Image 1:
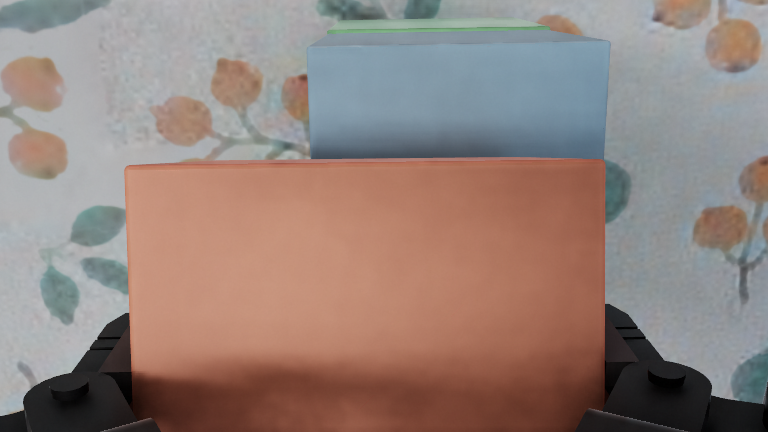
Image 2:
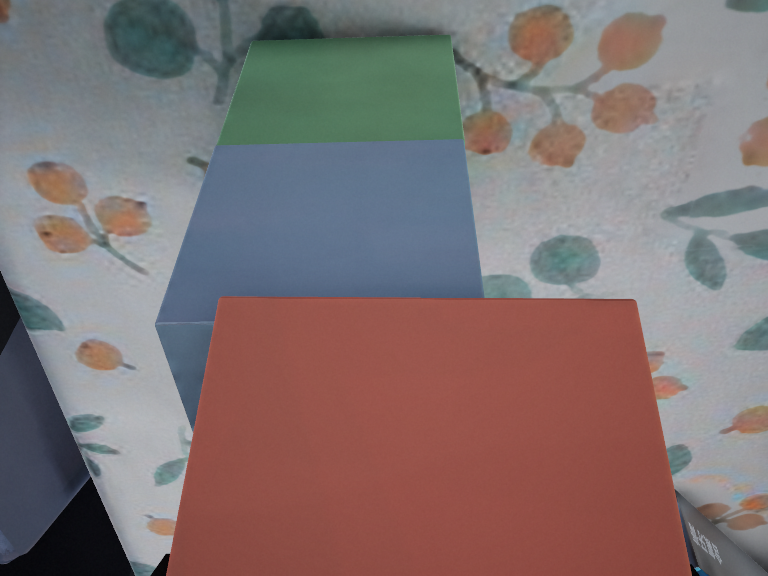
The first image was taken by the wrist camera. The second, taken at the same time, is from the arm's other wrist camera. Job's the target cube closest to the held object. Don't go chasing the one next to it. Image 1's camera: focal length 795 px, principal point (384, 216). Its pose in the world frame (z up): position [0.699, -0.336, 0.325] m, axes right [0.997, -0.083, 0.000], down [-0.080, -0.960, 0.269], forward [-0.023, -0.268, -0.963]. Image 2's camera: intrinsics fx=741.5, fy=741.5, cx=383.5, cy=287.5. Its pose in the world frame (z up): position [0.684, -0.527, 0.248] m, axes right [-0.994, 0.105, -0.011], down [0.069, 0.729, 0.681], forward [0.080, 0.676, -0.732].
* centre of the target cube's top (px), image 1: (456, 193)
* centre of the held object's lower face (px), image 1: (369, 308)
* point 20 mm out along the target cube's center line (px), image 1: (465, 216)
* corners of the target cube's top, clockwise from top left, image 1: (303, 43), (613, 38), (596, 329), (315, 333)
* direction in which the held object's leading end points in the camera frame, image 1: [-0.03, -0.07, 1.00]
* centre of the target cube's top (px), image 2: (333, 424)
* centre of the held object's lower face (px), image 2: (423, 393)
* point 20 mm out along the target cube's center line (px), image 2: (327, 499)
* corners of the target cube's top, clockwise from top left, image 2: (151, 323), (489, 317), (474, 502), (216, 505)
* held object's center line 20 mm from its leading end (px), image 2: (423, 487)
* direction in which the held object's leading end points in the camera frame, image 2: [0.03, -0.81, 0.58]
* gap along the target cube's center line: 10.8 mm
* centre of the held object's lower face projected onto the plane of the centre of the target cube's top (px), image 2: (422, 354)
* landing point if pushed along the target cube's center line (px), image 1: (369, 291)
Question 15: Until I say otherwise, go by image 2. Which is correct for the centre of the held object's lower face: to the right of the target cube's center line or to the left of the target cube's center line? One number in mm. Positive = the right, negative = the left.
19.8
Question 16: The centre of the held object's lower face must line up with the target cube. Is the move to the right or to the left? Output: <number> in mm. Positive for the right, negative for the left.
-19.8
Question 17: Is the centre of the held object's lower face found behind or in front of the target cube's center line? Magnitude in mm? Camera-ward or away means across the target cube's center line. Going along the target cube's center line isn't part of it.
26.0 mm in front
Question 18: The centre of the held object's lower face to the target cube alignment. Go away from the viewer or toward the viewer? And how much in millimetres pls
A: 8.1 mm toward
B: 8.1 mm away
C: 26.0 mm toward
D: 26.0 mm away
D
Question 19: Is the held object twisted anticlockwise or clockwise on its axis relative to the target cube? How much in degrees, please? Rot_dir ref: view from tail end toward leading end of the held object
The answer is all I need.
0°
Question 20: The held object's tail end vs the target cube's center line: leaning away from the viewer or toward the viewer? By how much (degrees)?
12° away
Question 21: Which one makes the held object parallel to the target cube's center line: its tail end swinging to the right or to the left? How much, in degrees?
1° right
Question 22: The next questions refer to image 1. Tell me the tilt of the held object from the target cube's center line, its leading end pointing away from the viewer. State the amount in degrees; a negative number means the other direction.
11
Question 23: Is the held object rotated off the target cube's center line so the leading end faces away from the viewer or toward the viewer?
away
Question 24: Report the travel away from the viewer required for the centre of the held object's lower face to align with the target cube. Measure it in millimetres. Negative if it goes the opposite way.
-22.4
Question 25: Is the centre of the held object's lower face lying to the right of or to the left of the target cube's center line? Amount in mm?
23.7 mm left
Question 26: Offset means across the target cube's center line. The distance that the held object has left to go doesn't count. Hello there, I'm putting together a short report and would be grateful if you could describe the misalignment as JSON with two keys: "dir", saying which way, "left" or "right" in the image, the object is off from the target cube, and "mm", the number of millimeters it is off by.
{"dir": "left", "mm": 23.7}
